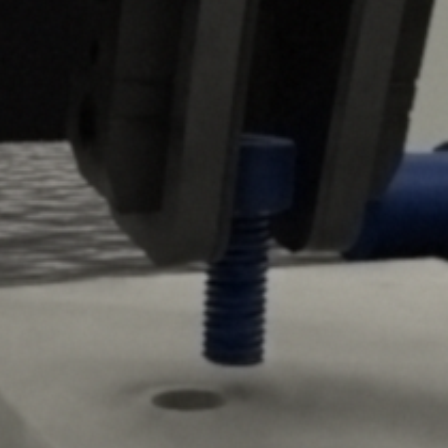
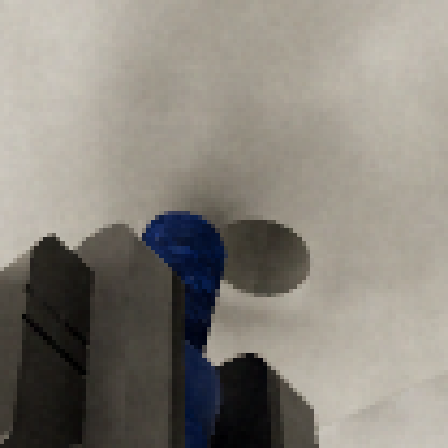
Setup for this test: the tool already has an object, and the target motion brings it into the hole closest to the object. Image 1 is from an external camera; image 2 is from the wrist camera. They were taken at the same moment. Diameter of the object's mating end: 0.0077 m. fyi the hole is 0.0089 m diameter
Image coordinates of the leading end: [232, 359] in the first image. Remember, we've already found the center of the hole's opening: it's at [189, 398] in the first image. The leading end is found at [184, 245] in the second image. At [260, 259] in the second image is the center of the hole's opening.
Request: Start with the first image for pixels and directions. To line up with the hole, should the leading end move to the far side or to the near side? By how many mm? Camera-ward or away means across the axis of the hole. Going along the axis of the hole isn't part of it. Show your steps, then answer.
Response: The first image: leading end at [232, 359], hole at [189, 398]
The second image: leading end at [184, 245], hole at [260, 259]
Let g be the gap along the axis, d the offset away from the first image's camera, and s the offset to the right in the first image
s ≈ 5.2 mm
In the first image it looks 4.8 mm out along the axis: 0.96 g + 0.28 d - 0.01 s = 4.8
In the second image it looks -6.9 mm across the axis (right is positive): -0.92 d - 0.4 s = -6.9
Solving: g = 3.5 mm, d = 5.2 mm
So: 5.2 mm to the near side

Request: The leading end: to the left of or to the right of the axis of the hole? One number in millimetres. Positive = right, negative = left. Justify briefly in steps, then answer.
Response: Leading end at [232, 359], hole at [189, 398]
Gap along the axis ≈ 3.4 mm
Pushed straight in, it lands at [232, 386]
Its miss has a component of 42.8 px right
Scale that way ≈ 8.3 px/mm
Offset = 42.8 / 8.3 = 5.2 mm
So: 5.2
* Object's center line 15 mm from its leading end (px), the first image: [238, 236]
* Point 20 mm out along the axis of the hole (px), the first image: [190, 228]
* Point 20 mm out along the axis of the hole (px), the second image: [227, 408]
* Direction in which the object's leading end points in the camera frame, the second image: [0.10, -0.63, 0.77]
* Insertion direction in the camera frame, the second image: [0.11, -0.65, 0.75]
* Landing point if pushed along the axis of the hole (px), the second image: [190, 221]

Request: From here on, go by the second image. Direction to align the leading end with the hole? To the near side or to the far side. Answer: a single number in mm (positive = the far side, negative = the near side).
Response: 2.4

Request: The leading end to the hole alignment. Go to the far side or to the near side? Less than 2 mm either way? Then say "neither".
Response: Far side

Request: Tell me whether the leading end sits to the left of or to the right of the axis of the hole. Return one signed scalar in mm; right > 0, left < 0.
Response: -7.0

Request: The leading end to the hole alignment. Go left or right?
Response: Right
